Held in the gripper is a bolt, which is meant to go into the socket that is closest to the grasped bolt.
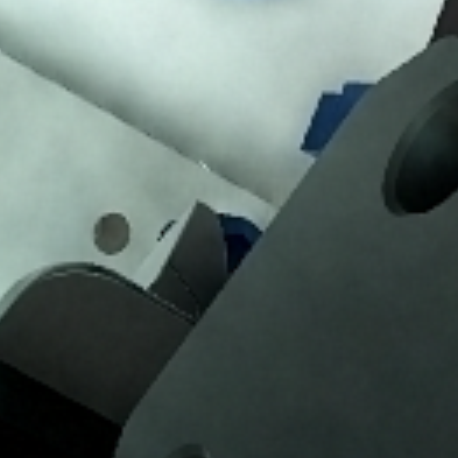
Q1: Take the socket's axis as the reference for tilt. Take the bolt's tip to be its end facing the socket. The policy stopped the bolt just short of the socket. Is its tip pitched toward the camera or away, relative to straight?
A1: Its tip is pitched away from the camera.

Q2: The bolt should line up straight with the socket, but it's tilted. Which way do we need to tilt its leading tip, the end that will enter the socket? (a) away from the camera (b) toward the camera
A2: b

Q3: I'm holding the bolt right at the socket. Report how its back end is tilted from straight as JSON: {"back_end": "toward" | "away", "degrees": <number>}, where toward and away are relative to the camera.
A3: {"back_end": "toward", "degrees": 13}

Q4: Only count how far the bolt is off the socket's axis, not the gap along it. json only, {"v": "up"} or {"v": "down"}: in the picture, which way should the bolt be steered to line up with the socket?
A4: {"v": "down"}

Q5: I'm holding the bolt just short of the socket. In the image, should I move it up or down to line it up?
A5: down
